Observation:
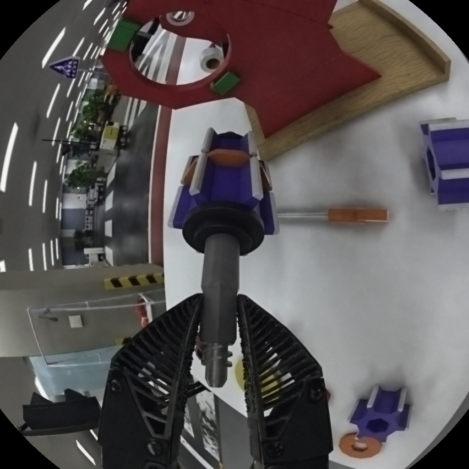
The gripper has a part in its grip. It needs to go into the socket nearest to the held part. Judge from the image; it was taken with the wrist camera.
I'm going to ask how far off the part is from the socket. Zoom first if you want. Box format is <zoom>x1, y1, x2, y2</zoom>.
<zoom>130, 20, 330, 220</zoom>
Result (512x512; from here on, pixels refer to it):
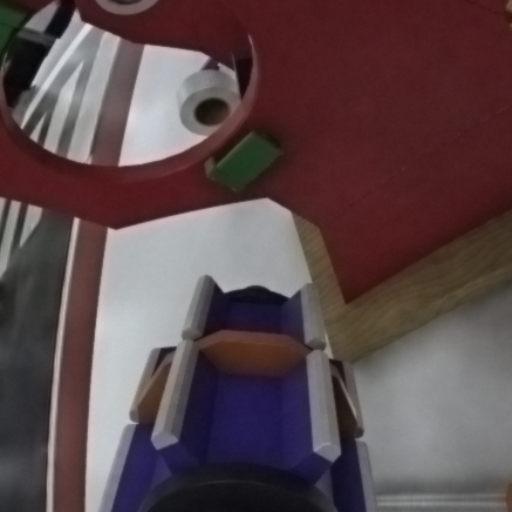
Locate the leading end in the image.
(255, 302)
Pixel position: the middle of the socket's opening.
(212, 112)
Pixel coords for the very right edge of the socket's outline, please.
(229, 108)
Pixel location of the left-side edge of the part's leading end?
(235, 306)
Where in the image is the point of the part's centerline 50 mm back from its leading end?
(251, 364)
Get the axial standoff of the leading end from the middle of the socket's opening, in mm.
160 mm
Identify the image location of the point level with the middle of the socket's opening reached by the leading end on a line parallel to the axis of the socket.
(211, 111)
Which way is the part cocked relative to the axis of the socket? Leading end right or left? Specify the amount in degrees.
right, 7 degrees
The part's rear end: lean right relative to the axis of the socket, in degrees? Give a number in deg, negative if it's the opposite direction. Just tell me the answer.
-7
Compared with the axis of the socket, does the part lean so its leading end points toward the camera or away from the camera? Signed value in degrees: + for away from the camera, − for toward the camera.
29
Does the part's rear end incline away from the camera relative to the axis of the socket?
no
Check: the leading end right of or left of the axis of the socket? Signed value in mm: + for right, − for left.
0
